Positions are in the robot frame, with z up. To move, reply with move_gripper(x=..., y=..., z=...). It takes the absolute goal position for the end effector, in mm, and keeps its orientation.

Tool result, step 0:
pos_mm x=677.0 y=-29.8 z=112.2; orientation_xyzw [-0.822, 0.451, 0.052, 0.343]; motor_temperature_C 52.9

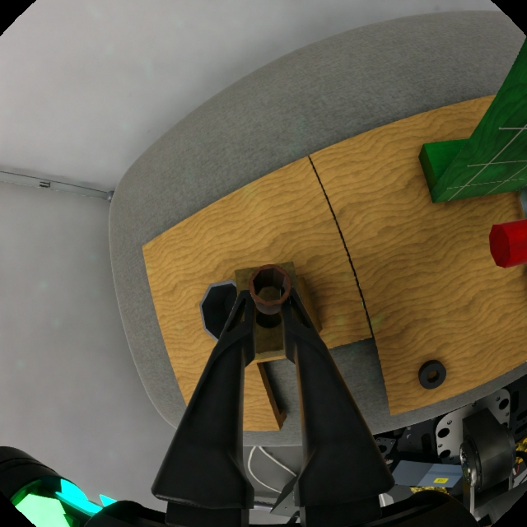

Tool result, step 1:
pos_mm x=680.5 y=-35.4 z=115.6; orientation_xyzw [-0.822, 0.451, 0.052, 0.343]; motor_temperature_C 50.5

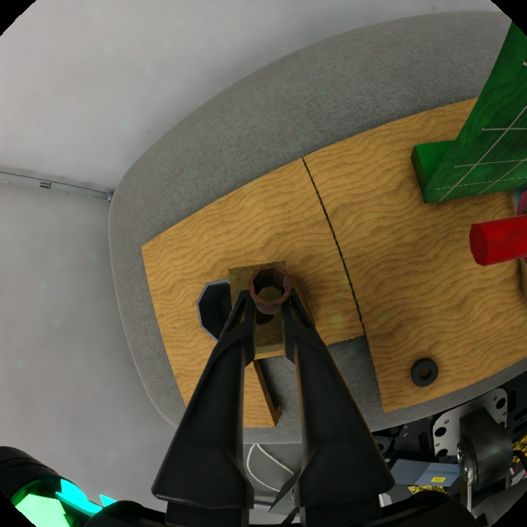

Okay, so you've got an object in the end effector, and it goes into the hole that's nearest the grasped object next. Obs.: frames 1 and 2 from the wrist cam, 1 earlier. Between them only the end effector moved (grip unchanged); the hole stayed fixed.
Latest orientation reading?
[-0.822, 0.451, 0.052, 0.343]

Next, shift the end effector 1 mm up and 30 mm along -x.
move_gripper(x=650.5, y=-35.4, z=116.6)

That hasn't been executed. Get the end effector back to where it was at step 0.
move_gripper(x=677.0, y=-29.8, z=112.2)
